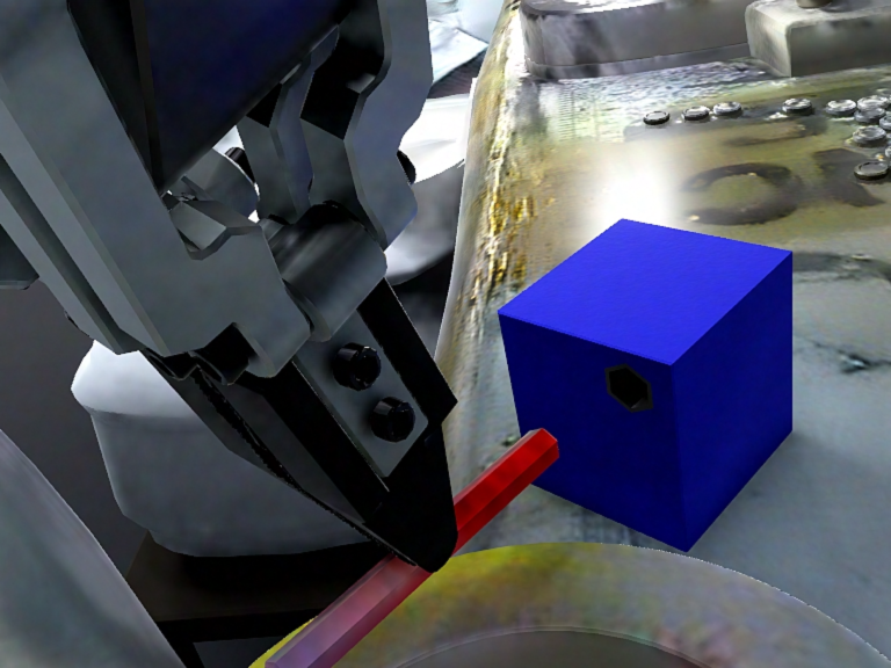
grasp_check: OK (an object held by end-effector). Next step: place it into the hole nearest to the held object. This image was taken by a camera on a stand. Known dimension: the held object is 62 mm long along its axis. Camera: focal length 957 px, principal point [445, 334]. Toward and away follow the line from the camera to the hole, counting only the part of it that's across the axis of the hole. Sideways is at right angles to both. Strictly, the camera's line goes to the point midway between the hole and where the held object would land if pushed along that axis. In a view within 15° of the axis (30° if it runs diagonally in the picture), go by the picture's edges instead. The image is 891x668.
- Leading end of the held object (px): [546, 442]
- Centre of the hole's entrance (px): [628, 388]
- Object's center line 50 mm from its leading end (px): [342, 624]
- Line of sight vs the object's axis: 54°
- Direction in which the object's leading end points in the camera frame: [0.66, -0.48, 0.58]
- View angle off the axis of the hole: 50°
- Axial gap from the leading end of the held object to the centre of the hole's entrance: 15.0 mm
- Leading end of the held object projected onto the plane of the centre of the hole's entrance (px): [595, 397]
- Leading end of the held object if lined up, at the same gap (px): [578, 434]

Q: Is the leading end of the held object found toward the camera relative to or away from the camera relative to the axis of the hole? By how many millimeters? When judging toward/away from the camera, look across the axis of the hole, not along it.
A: Away, 8.8 mm

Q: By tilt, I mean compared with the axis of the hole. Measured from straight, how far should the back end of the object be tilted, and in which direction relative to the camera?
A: 2°, away from the camera

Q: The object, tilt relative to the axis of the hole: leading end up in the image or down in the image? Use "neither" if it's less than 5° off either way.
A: neither
